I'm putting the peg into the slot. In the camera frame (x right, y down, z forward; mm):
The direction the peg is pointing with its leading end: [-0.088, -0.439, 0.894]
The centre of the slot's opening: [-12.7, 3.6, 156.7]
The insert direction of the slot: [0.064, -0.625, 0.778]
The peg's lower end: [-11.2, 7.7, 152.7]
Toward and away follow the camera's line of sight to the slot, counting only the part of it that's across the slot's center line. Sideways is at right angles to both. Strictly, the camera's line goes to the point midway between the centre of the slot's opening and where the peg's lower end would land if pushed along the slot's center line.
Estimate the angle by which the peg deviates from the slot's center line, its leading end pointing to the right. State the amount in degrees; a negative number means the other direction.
-6.1
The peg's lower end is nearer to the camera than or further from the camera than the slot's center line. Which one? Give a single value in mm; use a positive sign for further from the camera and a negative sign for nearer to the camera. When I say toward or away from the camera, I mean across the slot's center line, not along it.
0.4
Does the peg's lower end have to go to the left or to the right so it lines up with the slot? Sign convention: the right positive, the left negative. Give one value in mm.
-2.0
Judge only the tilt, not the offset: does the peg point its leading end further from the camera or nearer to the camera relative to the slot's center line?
further
